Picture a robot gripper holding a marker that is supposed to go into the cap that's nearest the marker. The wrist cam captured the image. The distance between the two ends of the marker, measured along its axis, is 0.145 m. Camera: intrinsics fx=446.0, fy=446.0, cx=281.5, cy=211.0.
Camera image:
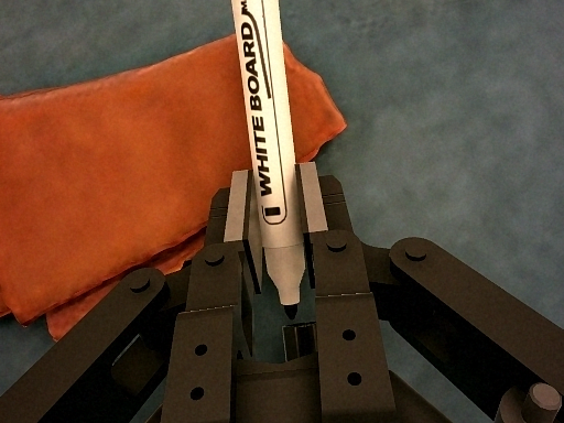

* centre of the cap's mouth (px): [302, 324]
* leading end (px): [292, 319]
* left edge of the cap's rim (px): [284, 326]
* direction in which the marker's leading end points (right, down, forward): [0.12, 0.99, 0.09]
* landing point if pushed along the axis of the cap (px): [293, 326]
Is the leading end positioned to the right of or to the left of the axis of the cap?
left
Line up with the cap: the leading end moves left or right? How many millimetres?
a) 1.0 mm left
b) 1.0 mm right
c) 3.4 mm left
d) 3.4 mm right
d
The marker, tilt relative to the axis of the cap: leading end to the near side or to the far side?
far side
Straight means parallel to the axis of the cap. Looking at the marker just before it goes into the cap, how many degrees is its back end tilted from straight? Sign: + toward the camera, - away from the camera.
+16°
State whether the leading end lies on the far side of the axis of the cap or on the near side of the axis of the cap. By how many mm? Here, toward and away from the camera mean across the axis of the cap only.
Can't tell exactly from this view: somewhere between 11.0 mm to the near side and 12.0 mm to the far side. A closer look or another angle would help.
